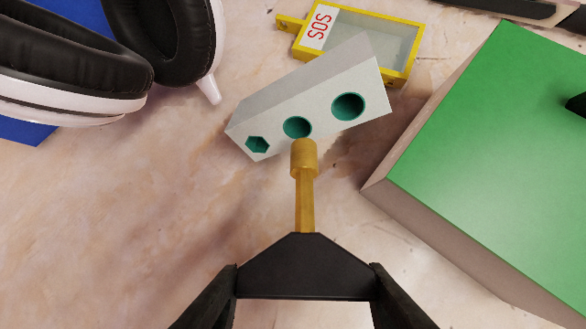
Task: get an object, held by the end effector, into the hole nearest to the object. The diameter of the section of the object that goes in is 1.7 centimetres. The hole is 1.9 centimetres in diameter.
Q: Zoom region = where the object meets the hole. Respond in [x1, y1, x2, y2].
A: [240, 70, 390, 220]
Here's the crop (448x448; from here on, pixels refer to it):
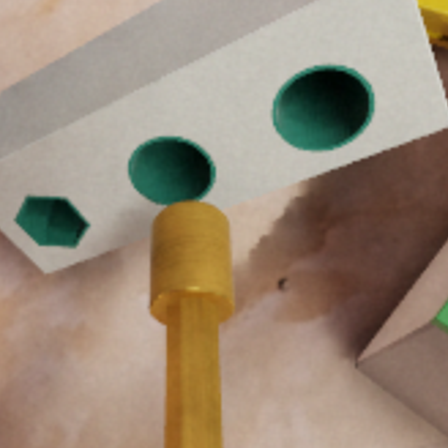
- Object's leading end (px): [190, 221]
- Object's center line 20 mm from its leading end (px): [191, 302]
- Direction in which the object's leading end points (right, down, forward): [0.02, -0.86, 0.51]
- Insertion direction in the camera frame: [0.11, -0.74, 0.66]
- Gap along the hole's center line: 18.2 mm
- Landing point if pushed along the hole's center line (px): [196, 168]
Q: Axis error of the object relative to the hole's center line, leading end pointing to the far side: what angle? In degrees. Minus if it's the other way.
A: -10
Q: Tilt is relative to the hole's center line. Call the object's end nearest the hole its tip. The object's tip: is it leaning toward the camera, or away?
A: toward
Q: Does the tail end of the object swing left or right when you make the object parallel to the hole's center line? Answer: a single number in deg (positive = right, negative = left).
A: -6
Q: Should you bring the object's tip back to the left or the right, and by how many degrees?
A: The right, 6°
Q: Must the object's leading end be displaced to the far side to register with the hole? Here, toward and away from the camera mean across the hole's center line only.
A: Yes
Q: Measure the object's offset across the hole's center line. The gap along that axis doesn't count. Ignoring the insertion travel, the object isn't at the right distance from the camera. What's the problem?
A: It's too close to the camera.
